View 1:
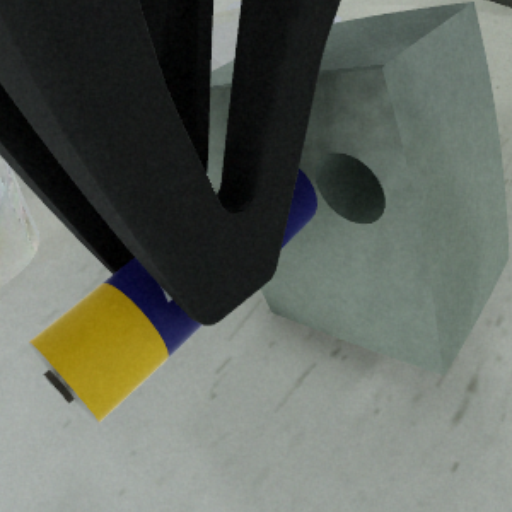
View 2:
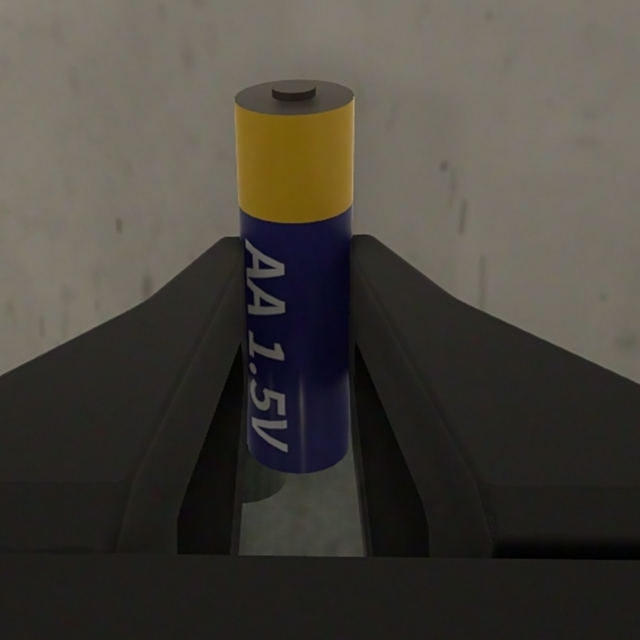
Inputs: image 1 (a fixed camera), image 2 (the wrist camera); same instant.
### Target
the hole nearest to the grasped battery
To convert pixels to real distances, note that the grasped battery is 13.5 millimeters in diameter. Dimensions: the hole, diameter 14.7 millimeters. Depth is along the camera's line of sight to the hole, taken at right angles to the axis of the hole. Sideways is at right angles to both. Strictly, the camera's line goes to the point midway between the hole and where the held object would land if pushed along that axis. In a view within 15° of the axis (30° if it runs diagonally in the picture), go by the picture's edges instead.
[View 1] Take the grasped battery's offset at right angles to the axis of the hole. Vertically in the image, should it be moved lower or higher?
Lower
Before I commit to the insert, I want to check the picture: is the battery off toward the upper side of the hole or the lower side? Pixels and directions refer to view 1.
It's off toward the upper side in the picture.
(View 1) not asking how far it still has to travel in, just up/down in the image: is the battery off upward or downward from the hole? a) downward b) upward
b
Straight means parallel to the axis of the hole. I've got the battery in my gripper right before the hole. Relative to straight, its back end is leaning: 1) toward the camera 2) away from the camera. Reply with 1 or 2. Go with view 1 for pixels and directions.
1
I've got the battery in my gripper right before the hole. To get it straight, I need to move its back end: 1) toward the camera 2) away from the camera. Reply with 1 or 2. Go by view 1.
2
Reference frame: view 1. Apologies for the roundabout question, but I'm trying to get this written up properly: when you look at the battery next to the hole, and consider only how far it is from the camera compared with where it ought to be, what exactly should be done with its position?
Move it closer to the camera
